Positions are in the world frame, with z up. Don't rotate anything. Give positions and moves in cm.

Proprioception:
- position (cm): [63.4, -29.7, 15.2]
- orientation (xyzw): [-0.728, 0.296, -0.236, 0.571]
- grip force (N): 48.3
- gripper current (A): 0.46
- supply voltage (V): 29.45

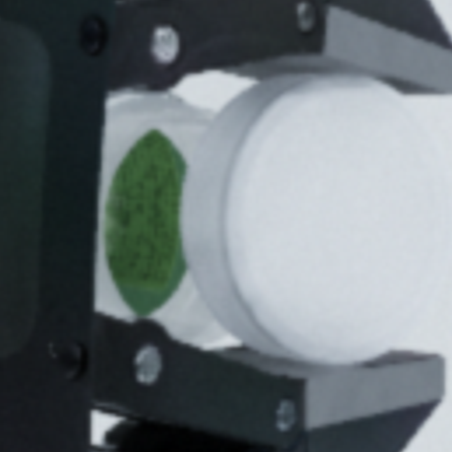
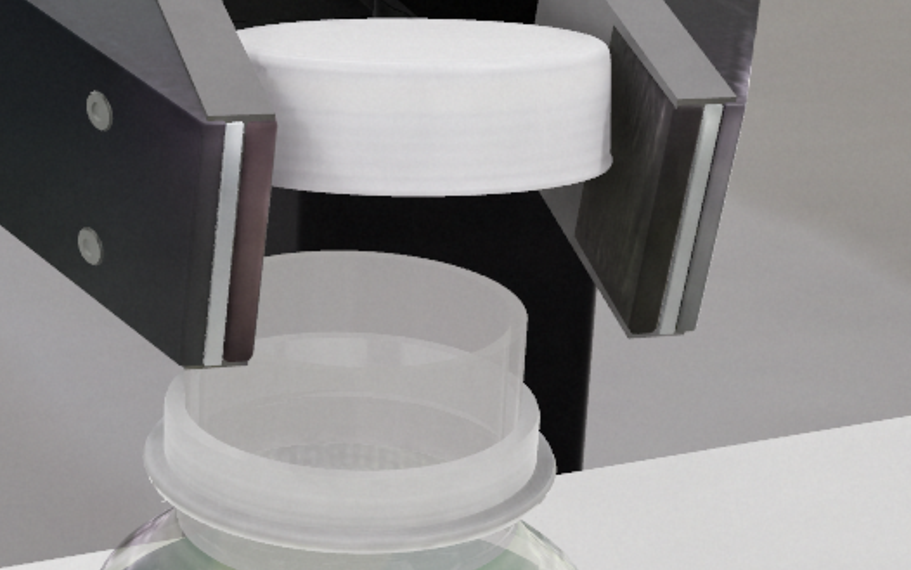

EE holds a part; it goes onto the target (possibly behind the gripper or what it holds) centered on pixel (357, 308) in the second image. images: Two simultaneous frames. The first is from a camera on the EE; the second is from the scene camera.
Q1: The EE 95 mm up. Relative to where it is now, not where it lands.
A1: [0.0, 0.0, 9.5]

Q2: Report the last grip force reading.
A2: 48.3 N
